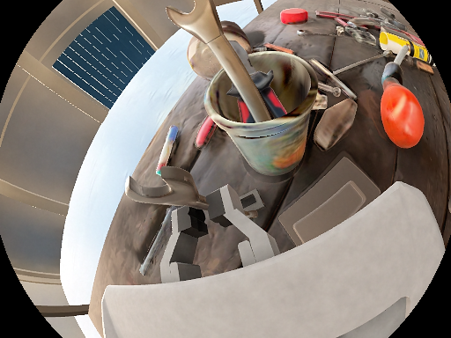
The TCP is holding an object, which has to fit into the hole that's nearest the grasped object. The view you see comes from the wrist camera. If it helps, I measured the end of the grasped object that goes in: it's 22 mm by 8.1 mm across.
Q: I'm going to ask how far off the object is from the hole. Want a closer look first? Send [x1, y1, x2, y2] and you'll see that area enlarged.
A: [200, 160, 300, 260]
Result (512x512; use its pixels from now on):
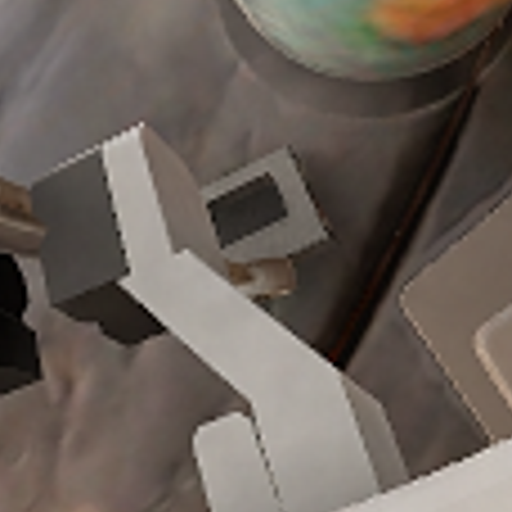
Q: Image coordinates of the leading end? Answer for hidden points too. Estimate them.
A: (261, 285)
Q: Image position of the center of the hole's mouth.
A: (234, 215)
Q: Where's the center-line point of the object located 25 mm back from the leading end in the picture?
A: (236, 279)
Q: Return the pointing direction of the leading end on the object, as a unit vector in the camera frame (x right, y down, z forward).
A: [0.38, 0.33, 0.87]
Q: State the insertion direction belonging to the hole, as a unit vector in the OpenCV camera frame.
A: [0.38, 0.34, 0.86]
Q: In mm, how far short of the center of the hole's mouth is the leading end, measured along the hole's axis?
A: Unclear at this size: probably 0 to 9 mm. A closer look would settle it.
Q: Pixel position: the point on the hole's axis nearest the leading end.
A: (233, 214)
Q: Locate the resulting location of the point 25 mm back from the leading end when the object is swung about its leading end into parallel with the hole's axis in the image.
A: (236, 278)
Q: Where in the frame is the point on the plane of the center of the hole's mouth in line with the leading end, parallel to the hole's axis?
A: (263, 286)
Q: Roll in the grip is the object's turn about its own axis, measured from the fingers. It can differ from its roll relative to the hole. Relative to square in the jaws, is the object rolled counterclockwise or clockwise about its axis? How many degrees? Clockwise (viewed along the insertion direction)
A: 9° clockwise
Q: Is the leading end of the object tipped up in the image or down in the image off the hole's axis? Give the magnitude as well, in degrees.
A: 1° up
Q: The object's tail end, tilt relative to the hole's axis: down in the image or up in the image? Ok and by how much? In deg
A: 1° down
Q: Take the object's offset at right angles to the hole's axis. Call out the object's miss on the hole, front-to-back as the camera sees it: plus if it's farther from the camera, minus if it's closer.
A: -15.2 mm
